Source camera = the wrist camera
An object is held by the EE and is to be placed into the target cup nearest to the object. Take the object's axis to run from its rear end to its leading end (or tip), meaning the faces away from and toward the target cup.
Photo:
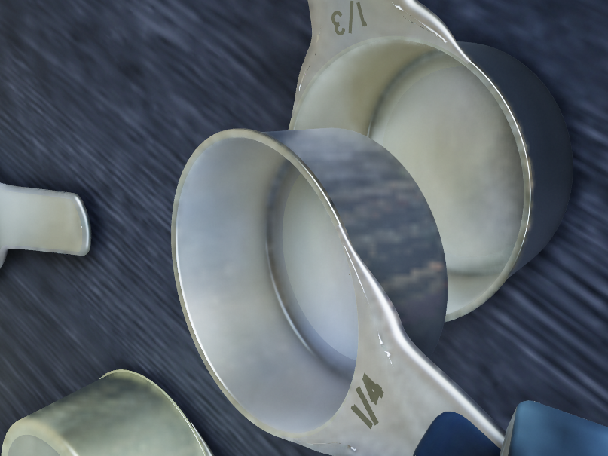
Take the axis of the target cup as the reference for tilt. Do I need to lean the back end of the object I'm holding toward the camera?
Yes.
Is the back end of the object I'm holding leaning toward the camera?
No.
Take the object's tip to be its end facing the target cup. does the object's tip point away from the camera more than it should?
no
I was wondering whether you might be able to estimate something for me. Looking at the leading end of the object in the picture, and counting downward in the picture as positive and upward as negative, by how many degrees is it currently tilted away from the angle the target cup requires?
+3.2°
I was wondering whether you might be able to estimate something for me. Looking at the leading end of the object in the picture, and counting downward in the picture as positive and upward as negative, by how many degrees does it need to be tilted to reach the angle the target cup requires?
-3.2°
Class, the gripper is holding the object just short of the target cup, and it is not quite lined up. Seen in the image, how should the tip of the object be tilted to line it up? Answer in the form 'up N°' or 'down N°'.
up 3.2°
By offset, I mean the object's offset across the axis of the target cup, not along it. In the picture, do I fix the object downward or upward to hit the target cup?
Fix it upward in the picture.
